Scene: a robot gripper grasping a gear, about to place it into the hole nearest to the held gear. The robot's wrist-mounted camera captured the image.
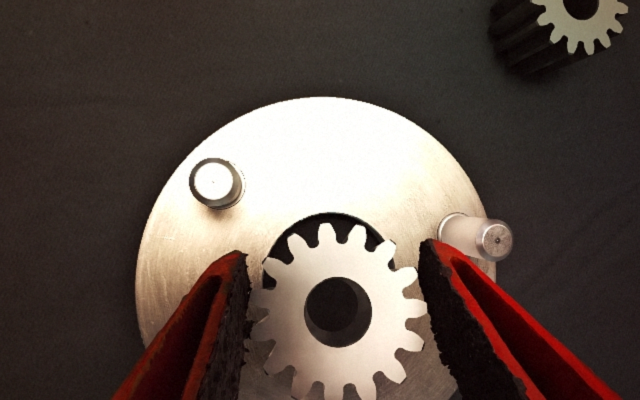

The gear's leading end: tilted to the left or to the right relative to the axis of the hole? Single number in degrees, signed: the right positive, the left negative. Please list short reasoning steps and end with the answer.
Leading end at (332, 304)
20 mm back along its center line: (336, 309)
If it were straight, that would be at (349, 326)
The difference has a component of 12.3 px to the left
At about 3.97 px/mm, that's 12.3 / 3.97 = 3.1 mm
Its rear end leans asin(3.1 / 20) = 9° that way, so its leading end points to the right
=> 9

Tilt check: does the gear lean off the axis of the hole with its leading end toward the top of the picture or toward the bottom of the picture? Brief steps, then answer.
Leading end at (332, 304)
20 mm back along its center line: (336, 309)
If it were straight, that would be at (349, 326)
The difference has a component of 17.0 px toward the top of the picture
At about 4.07 px/mm, that's 17.0 / 4.07 = 4.2 mm
Its rear end leans asin(4.2 / 20) = 12° that way, so its leading end points toward the bottom of the picture
=> Down

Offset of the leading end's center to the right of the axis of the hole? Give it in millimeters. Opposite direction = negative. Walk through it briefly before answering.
Leading end at (332, 304), hole at (331, 280)
Gap along the axis ≈ 29.3 mm
Pushed straight in, it lands at (315, 283)
Its miss has a component of 15.4 px to the left
Scale that way ≈ 2.64 px/mm
Offset = 15.4 / 2.64 = 5.8 mm
=> -5.8
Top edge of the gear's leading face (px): (331, 233)
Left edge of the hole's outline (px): (262, 283)
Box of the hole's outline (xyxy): [263, 212, 394, 348]
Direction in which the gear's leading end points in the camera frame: [-0.02, 0.20, 0.98]
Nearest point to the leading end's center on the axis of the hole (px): (351, 301)
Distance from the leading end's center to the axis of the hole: 5.9 mm
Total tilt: 15°
